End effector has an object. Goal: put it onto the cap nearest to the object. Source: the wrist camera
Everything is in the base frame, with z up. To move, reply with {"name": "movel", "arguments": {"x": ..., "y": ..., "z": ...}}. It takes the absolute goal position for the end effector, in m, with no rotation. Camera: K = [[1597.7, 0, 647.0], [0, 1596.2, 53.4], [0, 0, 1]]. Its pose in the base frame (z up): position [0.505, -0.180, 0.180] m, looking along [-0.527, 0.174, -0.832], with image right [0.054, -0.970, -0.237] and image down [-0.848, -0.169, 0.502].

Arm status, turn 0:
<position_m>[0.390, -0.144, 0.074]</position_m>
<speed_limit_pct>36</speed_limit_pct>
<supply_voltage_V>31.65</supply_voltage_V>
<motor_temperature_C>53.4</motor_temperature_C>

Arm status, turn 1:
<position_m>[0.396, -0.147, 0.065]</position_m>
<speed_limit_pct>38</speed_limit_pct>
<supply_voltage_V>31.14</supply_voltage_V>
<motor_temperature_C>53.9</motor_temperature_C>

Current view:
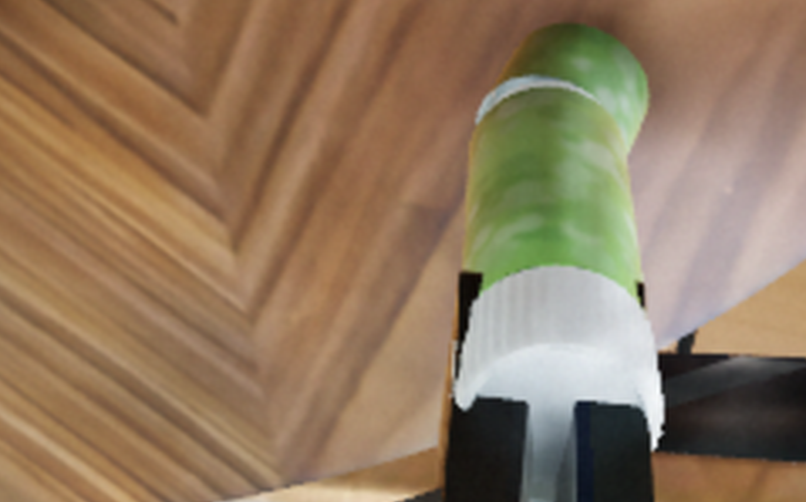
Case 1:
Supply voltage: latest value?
31.14 V
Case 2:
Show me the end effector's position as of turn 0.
[0.390, -0.144, 0.074]
